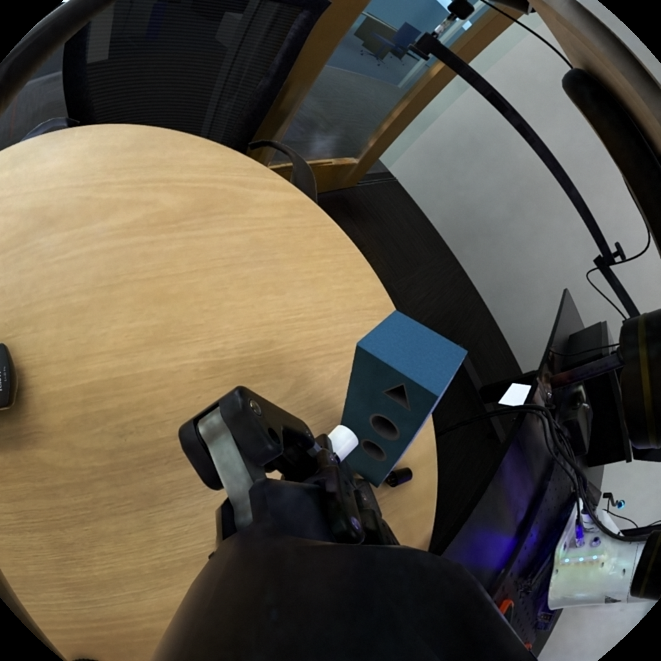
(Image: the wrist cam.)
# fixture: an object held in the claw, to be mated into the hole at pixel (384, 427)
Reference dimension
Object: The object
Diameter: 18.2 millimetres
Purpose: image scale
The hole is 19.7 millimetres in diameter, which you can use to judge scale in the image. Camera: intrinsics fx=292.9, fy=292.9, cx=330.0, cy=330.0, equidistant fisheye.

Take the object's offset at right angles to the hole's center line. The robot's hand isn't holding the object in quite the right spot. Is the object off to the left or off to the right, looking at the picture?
It's off to the left.
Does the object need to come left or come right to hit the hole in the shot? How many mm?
Right, 14.3 mm
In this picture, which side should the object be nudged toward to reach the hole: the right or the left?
It should be nudged toward the right.
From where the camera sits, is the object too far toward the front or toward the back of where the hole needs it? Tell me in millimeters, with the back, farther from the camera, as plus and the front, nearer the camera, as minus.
+17.1 mm
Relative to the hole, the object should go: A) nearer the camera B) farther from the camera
A
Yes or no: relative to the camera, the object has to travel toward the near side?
Yes
